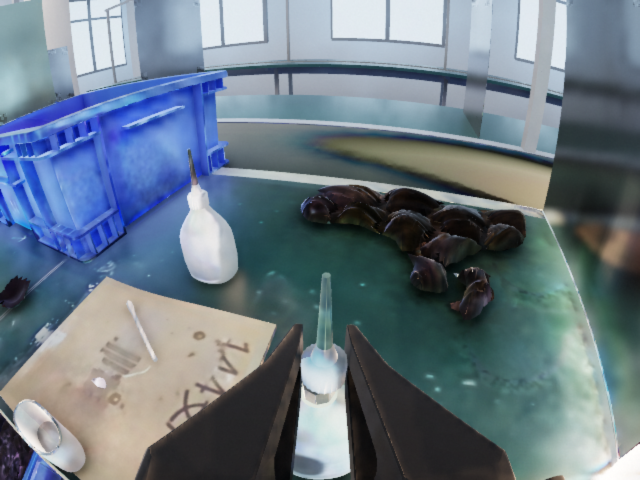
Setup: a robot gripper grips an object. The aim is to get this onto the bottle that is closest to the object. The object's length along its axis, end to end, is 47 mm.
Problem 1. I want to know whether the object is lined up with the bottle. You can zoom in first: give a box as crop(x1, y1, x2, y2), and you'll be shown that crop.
crop(260, 300, 410, 450)
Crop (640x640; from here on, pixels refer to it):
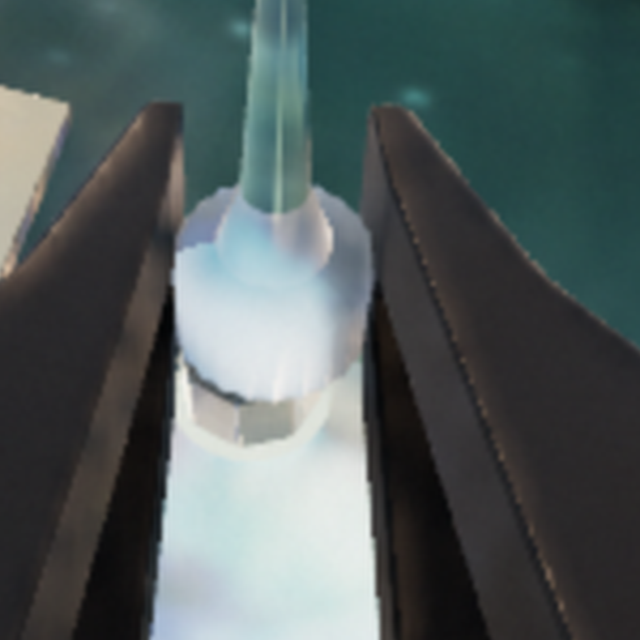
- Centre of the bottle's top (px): [249, 344]
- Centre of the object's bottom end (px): [271, 321]
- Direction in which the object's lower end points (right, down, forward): [-0.01, 0.83, 0.55]
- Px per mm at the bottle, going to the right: 11.8
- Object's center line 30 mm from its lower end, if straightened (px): [270, 82]
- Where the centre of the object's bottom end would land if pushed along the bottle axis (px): [271, 340]

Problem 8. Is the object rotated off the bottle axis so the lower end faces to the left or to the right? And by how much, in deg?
Left, 0.9°
